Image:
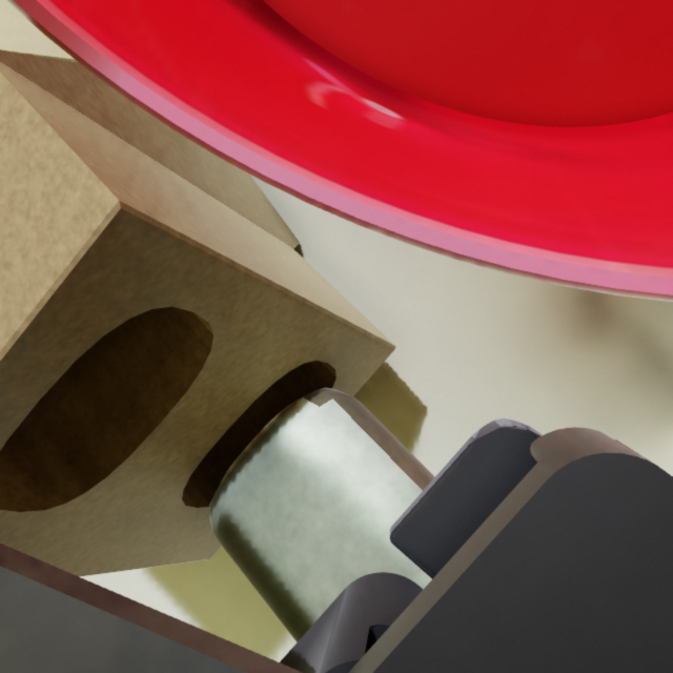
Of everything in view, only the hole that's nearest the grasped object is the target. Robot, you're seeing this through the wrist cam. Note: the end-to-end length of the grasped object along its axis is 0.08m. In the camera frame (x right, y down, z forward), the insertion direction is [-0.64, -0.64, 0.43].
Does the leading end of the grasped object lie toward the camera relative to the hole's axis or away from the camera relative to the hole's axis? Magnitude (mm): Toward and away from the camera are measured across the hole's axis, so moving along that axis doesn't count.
away, 4.3 mm
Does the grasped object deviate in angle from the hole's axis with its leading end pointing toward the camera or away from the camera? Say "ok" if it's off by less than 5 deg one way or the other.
ok
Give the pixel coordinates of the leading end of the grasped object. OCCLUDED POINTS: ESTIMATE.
(268, 445)
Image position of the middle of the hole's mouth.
(261, 436)
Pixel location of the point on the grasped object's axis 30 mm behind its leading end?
(350, 538)
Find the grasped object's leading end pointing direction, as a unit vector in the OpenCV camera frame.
[-0.65, -0.63, 0.43]
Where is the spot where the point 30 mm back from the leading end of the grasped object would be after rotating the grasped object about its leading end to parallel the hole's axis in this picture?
(350, 539)
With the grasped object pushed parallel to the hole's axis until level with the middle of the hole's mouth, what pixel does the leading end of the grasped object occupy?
(265, 442)
